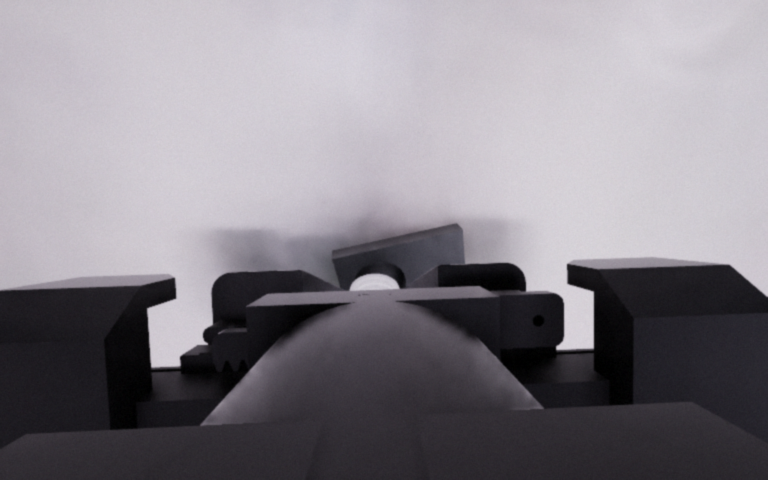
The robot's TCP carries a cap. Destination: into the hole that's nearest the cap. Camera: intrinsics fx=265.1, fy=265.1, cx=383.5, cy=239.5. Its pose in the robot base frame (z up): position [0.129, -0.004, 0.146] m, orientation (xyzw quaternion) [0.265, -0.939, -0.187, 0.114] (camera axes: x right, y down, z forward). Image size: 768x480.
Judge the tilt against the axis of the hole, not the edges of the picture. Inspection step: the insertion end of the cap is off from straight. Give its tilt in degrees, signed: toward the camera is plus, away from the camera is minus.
14°
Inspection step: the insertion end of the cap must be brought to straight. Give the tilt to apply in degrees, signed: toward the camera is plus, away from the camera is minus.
-14°
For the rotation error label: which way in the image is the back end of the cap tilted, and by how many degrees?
Left, 6°
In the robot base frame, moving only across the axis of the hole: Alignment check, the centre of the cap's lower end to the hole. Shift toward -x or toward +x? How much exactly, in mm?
-x, 3 mm
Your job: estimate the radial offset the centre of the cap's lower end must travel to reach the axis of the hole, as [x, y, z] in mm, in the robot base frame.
[-2.9, -2.0, 0.0]
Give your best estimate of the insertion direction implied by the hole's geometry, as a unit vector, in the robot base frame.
[0.00, 0.00, -1.00]
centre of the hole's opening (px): [379, 285]
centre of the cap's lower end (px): [374, 290]
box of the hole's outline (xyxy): [353, 261, 405, 306]
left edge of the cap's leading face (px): [350, 292]
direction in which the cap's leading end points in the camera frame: [-0.04, -0.63, 0.77]
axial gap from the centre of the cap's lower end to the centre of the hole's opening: 5 mm
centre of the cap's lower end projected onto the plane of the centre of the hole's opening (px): [374, 285]
